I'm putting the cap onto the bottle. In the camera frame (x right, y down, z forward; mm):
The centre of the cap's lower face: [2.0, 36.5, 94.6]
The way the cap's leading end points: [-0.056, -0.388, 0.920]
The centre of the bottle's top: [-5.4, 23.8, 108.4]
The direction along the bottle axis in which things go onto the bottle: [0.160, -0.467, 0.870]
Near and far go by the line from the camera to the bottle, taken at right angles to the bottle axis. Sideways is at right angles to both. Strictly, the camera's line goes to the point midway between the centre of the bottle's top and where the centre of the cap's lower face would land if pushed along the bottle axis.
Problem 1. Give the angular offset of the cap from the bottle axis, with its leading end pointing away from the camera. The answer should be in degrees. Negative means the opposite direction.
+8

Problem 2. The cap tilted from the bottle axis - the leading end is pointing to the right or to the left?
left

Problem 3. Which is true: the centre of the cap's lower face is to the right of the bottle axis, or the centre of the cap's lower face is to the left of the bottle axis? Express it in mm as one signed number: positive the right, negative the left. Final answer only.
+10.9

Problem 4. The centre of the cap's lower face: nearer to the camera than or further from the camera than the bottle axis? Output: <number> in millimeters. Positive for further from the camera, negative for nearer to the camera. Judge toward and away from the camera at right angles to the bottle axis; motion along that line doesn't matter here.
+2.9
